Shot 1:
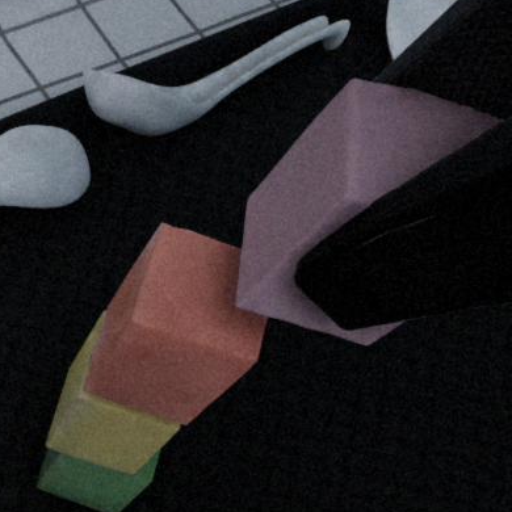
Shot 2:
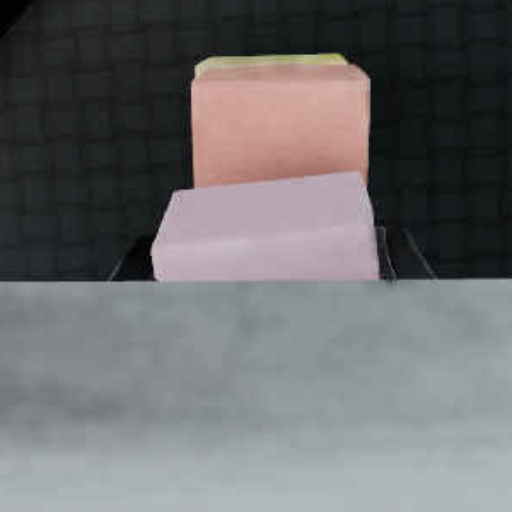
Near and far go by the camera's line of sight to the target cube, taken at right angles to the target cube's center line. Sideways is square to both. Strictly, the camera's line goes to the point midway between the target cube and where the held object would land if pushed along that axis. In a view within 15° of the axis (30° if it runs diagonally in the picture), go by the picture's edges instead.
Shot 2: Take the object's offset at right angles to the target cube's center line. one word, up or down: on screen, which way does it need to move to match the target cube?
up
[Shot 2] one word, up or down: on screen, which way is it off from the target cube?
down
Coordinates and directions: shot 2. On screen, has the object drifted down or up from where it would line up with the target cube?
Down
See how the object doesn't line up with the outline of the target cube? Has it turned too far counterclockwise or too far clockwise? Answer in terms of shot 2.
counterclockwise
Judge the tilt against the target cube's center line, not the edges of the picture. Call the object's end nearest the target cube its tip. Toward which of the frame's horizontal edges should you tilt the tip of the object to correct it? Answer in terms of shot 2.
Toward the bottom edge
